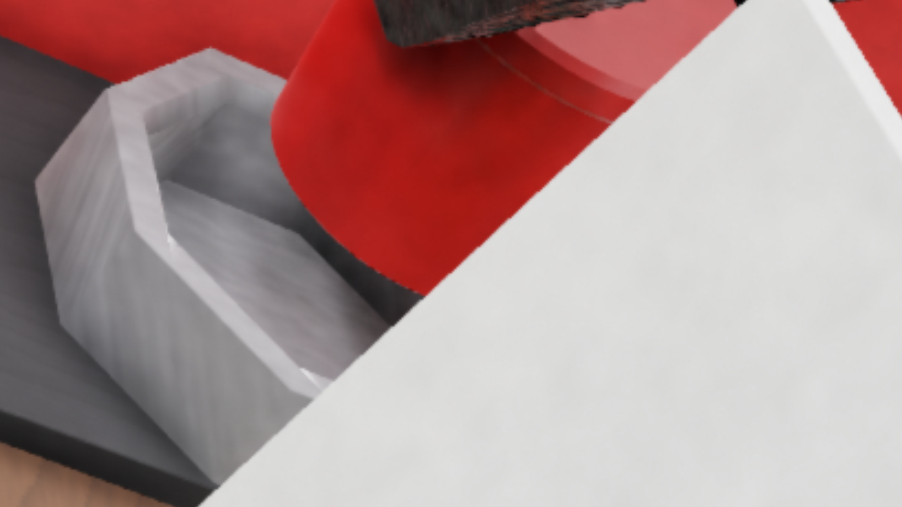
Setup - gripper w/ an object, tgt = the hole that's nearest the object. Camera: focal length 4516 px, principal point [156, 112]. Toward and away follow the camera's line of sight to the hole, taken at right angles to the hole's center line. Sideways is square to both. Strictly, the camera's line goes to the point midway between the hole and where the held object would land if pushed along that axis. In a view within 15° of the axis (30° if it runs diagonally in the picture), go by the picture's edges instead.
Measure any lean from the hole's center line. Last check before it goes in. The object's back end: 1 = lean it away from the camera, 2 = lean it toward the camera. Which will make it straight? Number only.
1
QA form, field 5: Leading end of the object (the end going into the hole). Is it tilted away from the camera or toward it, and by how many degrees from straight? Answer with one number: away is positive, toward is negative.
2.8°
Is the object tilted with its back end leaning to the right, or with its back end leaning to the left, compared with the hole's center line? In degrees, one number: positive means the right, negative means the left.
-1.4
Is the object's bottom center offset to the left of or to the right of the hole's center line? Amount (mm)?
Right, 1.7 mm
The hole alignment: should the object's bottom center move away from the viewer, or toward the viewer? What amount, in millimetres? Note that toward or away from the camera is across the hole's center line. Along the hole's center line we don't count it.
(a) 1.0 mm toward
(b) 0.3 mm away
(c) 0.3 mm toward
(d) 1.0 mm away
d
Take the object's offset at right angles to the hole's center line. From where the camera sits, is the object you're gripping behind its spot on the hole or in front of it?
In front
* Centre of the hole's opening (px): [336, 246]
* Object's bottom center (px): [402, 192]
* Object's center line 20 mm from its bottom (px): [509, 56]
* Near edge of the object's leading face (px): [350, 255]
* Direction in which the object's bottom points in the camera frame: [-0.50, 0.69, 0.52]
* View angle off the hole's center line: 61.5°
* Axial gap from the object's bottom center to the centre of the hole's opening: 10.3 mm
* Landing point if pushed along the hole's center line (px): [346, 260]
